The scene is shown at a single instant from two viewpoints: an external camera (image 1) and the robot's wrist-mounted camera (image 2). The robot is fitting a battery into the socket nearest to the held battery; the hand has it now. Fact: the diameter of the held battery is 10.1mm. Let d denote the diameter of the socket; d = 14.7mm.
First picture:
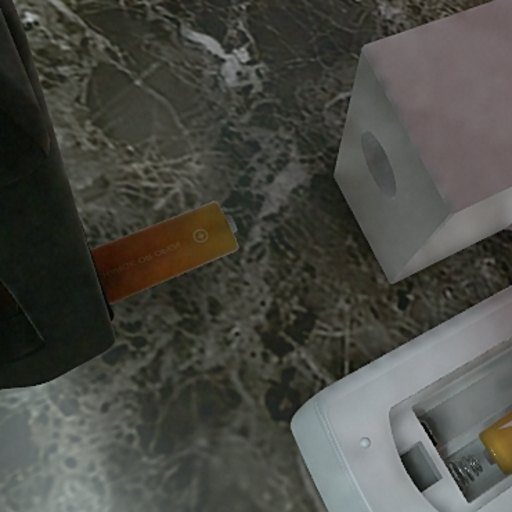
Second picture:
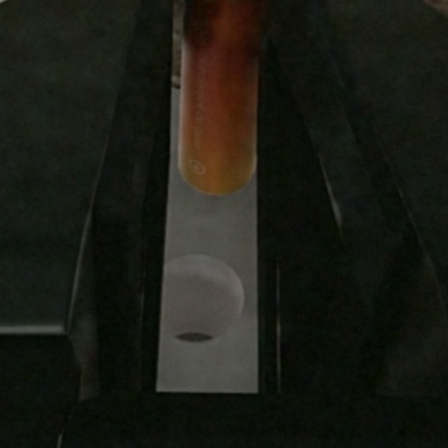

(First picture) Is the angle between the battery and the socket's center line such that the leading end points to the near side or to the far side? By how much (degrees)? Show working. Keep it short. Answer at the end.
If it were straight, the battery would be seen about 87° from end-on
It's seen about 87° from end-on
Its rear end leans 87 - 87 = 0°
Answer: 0°
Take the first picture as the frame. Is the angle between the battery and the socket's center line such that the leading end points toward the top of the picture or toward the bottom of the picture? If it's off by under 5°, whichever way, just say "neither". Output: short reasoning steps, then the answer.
Leading end at [234, 222]
20 mm back along its center line: [126, 266]
If it were straight, that would be at [127, 267]
The difference has a component of 0.8 px toward the top of the picture
At about 5.7 px/mm, that's 0.8 / 5.7 = 0.1 mm
Its rear end leans asin(0.1 / 20) = 0° that way
Answer: neither
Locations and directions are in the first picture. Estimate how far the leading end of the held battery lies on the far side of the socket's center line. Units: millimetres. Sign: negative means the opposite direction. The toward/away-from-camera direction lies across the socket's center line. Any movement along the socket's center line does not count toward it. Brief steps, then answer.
The first picture: leading end at [234, 222], socket at [378, 164]
The second picture: leading end at [216, 170], socket at [195, 296]
Let g be the gap along the axis, d the offset away from the first picture's camera, and s the offset downward in the first picture
s ≈ -0.5 mm
In the first picture it looks 29.5 mm out along the axis: 0.95 g + 0.3 d = 29.5
In the second picture it looks 16.3 mm out along the axis: 0.48 g + 0.74 d + 0.48 s = 16.3
Solving: g = 30.2 mm, d = 2.8 mm
Answer: 2.8
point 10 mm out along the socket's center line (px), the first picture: [333, 183]
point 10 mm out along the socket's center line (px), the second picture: [197, 262]
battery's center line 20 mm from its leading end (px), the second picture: [224, 71]
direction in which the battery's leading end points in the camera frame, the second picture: [-0.10, 0.68, 0.73]
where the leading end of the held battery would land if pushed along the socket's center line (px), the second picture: [209, 283]
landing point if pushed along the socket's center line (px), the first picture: [373, 164]
